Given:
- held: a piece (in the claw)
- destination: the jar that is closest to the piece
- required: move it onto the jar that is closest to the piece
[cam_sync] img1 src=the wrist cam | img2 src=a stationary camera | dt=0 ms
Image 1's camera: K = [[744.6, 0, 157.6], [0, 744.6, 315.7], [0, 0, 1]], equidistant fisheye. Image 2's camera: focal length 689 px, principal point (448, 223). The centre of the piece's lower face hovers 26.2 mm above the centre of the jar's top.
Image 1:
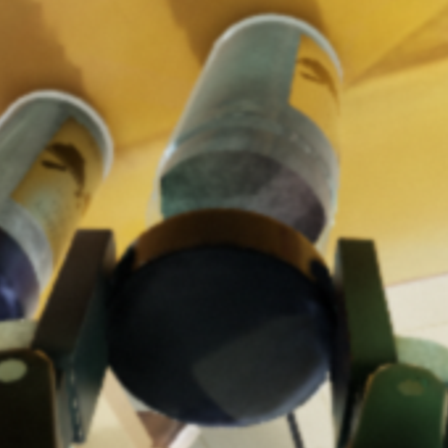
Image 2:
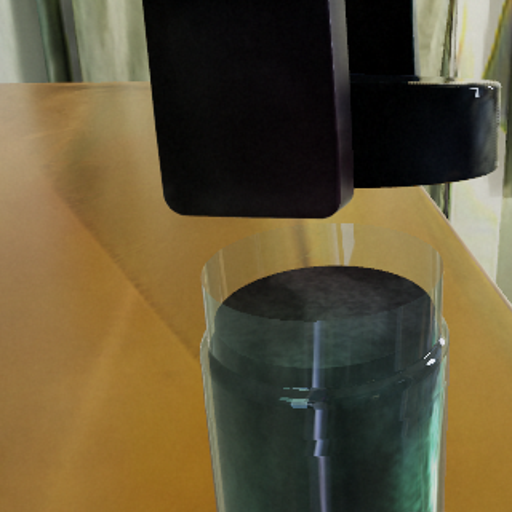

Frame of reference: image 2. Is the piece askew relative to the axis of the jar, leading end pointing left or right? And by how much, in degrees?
left, 1°

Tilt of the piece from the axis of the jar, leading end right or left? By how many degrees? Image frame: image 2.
left, 1°

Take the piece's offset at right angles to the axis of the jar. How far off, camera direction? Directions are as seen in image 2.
1.6 mm too close to the camera.

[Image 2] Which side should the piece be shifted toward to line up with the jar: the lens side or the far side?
the far side

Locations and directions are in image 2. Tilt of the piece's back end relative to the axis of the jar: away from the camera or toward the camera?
away

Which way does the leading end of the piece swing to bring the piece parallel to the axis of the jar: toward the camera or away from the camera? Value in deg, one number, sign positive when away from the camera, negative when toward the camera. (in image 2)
7
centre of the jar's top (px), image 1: (241, 211)
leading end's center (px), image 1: (222, 304)
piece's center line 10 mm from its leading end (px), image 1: (220, 337)
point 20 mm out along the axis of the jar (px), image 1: (227, 264)
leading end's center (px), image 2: (354, 162)
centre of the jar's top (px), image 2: (327, 309)
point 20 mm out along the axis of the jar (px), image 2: (323, 197)
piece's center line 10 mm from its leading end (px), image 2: (354, 97)
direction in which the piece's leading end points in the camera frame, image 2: [-0.03, 0.97, 0.23]
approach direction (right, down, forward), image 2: [-0.03, 0.94, 0.35]
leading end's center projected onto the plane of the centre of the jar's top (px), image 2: (357, 312)
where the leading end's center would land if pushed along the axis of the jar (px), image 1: (240, 231)
